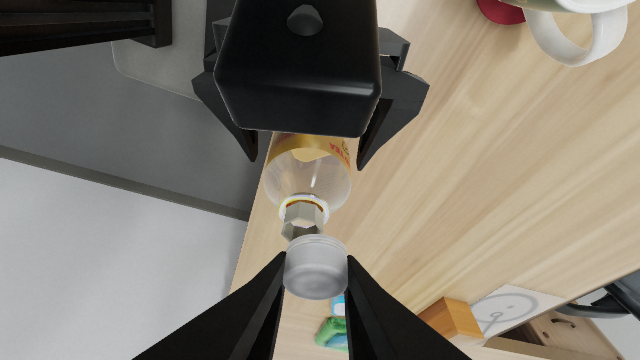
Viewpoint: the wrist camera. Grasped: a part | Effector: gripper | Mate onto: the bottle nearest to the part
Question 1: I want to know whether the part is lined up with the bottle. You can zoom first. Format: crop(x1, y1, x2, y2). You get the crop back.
crop(230, 170, 380, 320)
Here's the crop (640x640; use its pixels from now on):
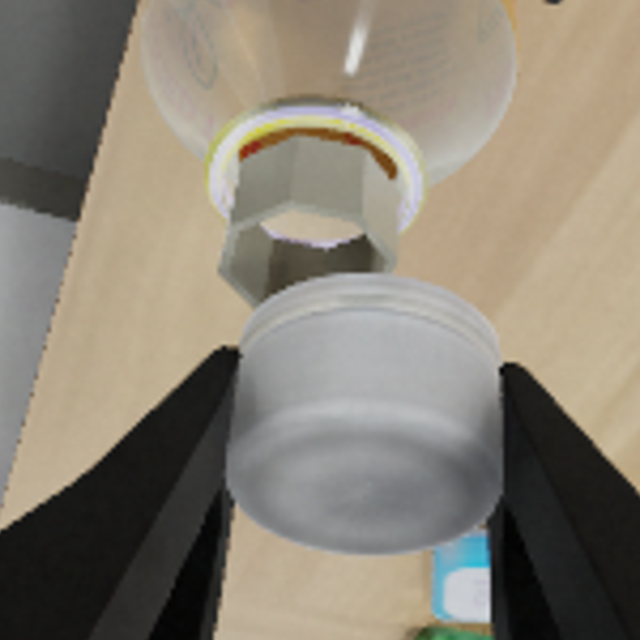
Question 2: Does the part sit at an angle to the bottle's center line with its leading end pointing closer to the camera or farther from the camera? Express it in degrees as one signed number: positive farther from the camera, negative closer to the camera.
-1
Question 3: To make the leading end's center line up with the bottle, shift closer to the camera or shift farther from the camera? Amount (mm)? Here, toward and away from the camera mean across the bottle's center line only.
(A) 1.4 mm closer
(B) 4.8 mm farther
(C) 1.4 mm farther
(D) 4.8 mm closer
B
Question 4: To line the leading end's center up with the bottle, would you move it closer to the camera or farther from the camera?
Farther
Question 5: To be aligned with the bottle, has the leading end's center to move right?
No
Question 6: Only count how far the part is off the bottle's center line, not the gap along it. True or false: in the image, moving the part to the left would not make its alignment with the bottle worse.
True
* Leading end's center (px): (369, 358)
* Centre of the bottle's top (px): (307, 266)
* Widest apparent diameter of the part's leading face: 263 px
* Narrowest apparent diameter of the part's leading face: 157 px
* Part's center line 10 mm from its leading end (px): (366, 439)
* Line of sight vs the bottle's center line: 50 deg
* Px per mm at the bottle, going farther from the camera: 5.1
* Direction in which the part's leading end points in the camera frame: [0.03, -0.60, 0.80]
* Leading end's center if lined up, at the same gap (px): (294, 378)
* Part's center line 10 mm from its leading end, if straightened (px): (366, 438)
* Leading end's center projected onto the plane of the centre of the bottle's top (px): (374, 246)
